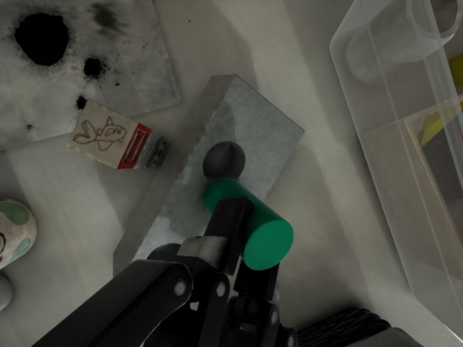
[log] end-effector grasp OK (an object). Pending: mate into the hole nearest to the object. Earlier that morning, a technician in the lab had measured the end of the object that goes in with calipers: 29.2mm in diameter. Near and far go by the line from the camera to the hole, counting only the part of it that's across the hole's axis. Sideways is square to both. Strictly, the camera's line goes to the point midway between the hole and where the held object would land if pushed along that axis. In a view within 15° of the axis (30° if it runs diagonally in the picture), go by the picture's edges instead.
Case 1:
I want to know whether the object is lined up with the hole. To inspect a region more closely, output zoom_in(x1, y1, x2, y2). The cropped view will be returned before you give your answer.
zoom_in(160, 110, 320, 270)
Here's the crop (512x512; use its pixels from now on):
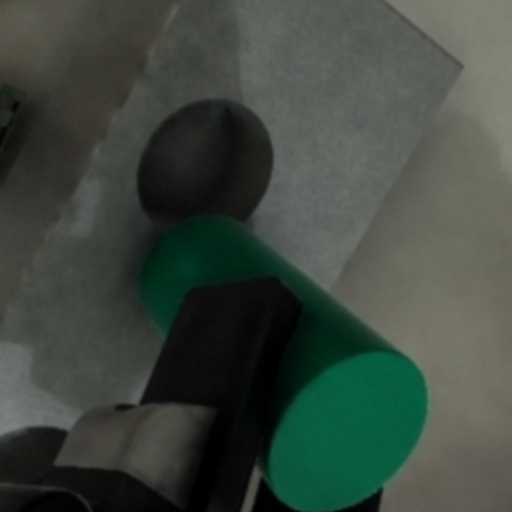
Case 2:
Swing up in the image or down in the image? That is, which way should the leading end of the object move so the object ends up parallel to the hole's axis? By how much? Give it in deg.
down, 1 degree
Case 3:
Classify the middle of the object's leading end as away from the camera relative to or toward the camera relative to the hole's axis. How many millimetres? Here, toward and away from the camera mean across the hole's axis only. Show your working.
Leading end at (200, 275), hole at (207, 172)
Gap along the axis ≈ 1.9 mm
Pushed straight in, it lands at (197, 271)
Its miss has a component of 58.0 px away from the camera
Scale that way ≈ 3.94 px/mm
Offset = 58.0 / 3.94 = 14.7 mm
So: away, 14.7 mm
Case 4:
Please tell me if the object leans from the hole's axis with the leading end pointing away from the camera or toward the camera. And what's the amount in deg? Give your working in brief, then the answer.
If it were straight, the object would be seen about 34° from end-on
It's seen about 34° from end-on
Its tail end leans 34 - 34 = 0°
So: 0 degrees
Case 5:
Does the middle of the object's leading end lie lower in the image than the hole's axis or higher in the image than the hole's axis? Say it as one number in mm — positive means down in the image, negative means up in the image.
17.5
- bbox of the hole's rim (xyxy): [136, 98, 273, 241]
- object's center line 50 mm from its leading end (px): (315, 403)
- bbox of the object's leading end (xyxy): [138, 213, 259, 333]
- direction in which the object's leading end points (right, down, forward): [-0.41, -0.34, 0.85]
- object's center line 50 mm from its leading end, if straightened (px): (321, 399)
